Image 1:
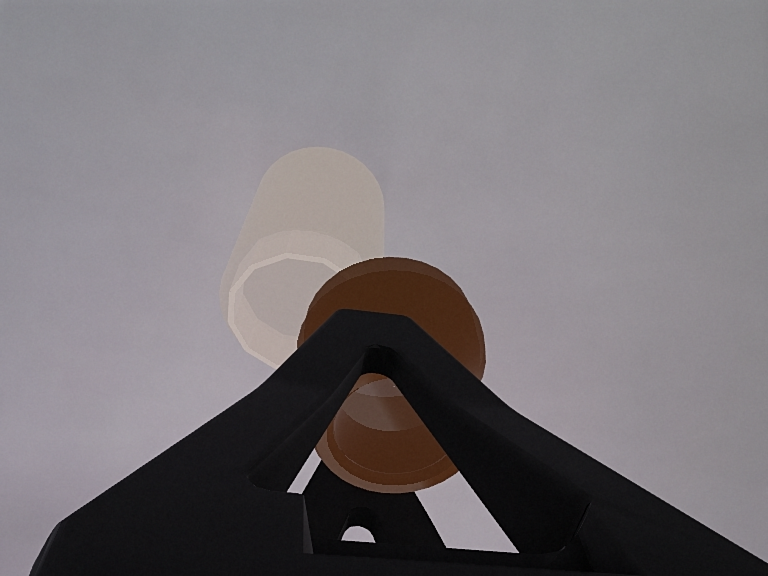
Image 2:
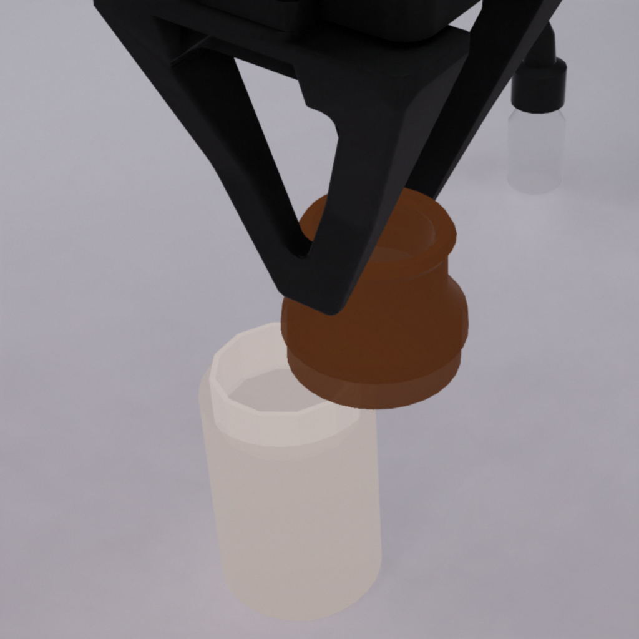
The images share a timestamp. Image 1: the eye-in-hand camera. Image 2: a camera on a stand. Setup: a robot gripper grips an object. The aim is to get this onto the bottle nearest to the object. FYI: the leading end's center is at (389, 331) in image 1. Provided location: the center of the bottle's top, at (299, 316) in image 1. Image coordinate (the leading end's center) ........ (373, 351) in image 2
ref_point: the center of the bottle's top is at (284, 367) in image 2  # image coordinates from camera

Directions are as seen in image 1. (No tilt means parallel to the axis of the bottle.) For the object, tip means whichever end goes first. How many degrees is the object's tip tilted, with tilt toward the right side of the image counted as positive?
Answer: -3°
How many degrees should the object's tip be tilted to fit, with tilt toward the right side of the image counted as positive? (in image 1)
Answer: 3°
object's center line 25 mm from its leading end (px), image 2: (375, 259)
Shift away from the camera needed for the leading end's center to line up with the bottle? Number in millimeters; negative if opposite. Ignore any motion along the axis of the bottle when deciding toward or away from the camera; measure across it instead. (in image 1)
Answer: 4.5
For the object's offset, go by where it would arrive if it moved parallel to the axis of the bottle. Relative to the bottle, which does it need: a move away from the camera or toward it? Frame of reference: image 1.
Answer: away
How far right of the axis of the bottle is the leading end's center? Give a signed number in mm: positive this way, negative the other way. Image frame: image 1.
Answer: 21.4
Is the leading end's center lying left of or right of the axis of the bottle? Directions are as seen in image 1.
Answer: right
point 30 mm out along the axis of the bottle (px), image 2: (275, 260)
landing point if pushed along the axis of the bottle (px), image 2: (375, 383)
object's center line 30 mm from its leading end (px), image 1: (397, 420)
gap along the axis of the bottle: 9.3 mm
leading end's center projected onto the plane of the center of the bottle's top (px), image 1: (388, 309)
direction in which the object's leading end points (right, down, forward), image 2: [0.01, 0.79, 0.61]
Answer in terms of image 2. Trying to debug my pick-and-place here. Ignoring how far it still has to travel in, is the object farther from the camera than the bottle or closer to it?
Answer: Closer
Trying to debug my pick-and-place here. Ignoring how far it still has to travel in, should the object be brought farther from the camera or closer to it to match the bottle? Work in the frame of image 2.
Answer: Farther
